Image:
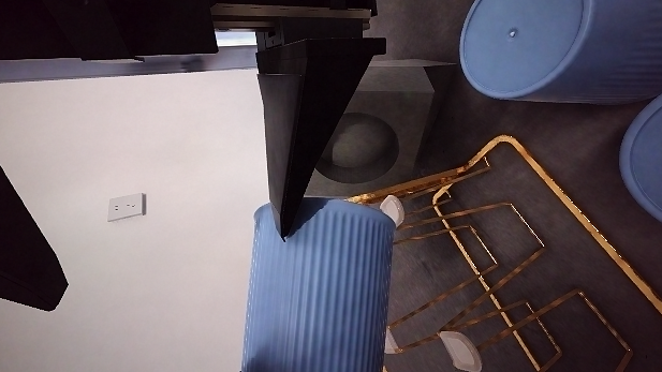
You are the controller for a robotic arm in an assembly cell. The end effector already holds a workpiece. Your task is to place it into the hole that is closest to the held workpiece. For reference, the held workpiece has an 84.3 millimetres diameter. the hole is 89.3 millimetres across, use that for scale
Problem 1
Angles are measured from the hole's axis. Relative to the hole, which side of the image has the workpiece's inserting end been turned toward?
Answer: Right
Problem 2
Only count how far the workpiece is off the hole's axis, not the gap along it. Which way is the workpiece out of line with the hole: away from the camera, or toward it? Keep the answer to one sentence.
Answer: It is out of line toward the camera.
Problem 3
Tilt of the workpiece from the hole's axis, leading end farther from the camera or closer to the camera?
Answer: closer
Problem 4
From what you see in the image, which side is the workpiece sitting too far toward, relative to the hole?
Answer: The left
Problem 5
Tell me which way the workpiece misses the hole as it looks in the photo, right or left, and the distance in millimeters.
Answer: Left, 19.4 millimeters
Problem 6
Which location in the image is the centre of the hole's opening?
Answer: x=352, y=152
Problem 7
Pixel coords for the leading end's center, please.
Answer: x=324, y=225
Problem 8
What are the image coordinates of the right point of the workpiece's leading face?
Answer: x=395, y=230
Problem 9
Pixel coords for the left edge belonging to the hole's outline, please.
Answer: x=307, y=151
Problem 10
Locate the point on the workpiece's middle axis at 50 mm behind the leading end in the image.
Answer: x=316, y=318
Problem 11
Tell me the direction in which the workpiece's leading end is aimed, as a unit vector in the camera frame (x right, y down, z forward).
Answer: [0.08, -0.88, 0.47]
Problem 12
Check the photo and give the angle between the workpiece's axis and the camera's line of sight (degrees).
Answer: 72°
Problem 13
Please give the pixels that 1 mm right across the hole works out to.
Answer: 1.0
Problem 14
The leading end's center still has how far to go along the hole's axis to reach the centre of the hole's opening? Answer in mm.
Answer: 109.8 mm
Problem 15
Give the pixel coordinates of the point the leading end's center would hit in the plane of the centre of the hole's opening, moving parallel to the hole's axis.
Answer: x=333, y=123
